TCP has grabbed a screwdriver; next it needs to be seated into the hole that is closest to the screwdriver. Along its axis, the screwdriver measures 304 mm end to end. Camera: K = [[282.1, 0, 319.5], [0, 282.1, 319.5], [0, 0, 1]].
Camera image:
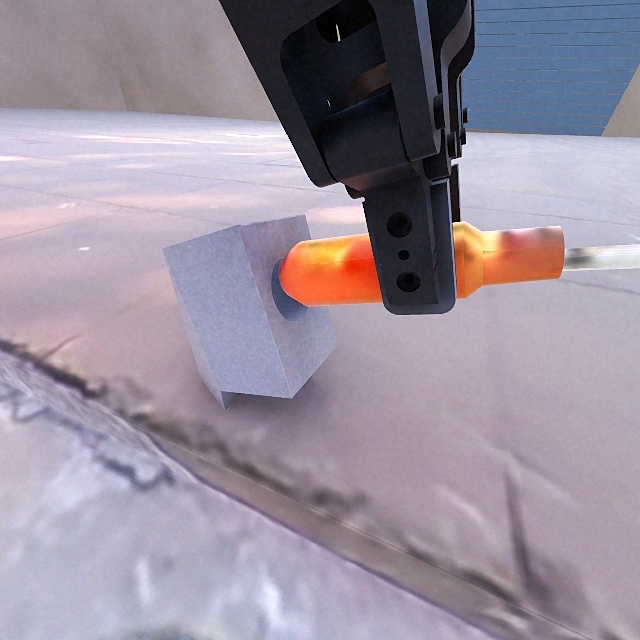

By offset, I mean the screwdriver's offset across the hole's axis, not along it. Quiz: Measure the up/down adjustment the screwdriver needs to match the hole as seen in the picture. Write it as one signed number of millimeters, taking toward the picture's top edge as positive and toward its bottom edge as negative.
-6 mm
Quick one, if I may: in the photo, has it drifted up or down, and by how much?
Up, 6 mm
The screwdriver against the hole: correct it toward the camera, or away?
away
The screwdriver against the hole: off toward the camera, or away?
toward the camera
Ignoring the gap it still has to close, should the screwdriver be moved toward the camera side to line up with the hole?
No
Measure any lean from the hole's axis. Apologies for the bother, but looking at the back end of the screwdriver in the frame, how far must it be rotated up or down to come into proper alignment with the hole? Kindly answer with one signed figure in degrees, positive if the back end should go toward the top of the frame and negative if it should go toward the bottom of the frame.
+4.3°
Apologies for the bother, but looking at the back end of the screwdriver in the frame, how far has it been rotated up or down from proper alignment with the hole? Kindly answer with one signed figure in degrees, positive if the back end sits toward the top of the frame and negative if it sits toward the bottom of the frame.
-4.3°
